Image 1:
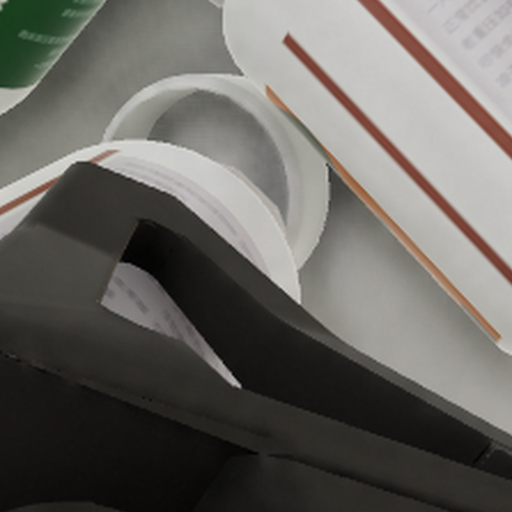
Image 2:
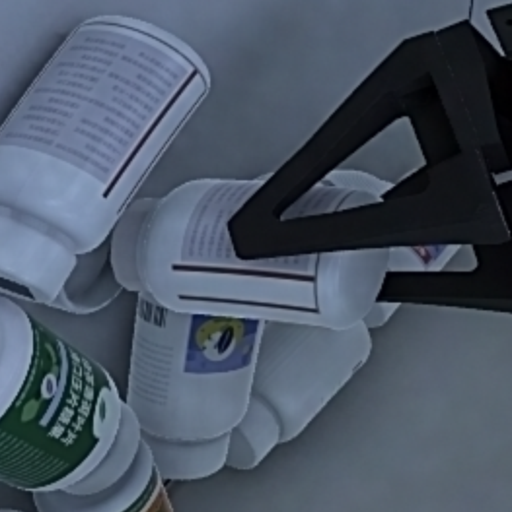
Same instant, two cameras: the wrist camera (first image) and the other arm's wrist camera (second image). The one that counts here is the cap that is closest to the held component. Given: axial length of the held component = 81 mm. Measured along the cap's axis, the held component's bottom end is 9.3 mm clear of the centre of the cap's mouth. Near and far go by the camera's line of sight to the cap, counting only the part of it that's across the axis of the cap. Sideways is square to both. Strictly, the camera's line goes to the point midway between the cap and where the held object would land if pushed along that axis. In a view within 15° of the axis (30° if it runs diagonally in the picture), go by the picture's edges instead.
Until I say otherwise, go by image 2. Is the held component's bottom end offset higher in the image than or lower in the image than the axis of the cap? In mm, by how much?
Higher, 8.8 mm
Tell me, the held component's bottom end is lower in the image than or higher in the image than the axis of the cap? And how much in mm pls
Higher, 8.8 mm
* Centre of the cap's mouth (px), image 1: (189, 196)
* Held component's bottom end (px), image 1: (192, 259)
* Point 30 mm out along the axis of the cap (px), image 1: (95, 216)
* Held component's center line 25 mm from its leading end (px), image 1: (135, 308)
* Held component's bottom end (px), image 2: (140, 244)
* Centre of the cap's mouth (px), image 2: (101, 260)
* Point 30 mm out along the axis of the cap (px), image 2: (168, 277)
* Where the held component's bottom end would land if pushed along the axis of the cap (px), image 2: (120, 239)
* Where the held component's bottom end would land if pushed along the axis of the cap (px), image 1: (218, 251)
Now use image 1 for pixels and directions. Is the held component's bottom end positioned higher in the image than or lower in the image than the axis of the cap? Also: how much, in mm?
Lower, 10.1 mm
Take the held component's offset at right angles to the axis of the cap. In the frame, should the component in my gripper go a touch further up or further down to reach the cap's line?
up
